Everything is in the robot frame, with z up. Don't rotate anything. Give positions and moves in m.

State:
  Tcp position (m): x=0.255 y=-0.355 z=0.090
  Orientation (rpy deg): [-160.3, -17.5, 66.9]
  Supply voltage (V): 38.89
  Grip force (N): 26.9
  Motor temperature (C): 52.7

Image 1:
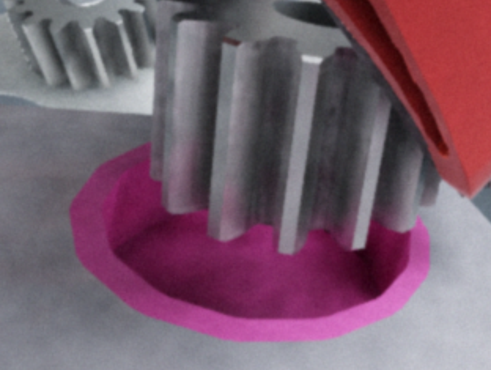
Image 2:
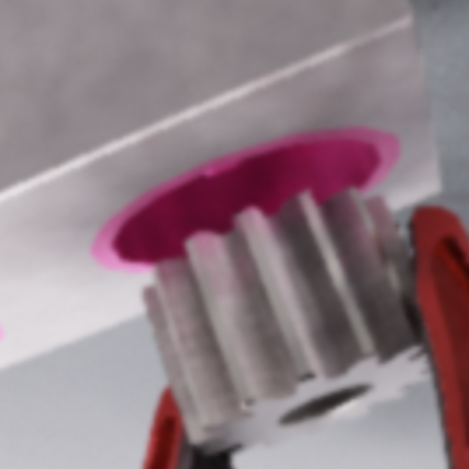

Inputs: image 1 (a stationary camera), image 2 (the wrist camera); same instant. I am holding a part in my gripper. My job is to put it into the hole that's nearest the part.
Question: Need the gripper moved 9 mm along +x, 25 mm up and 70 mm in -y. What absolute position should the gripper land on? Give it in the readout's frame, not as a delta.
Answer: x=0.264 y=-0.425 z=0.115

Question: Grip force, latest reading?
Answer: 26.9 N
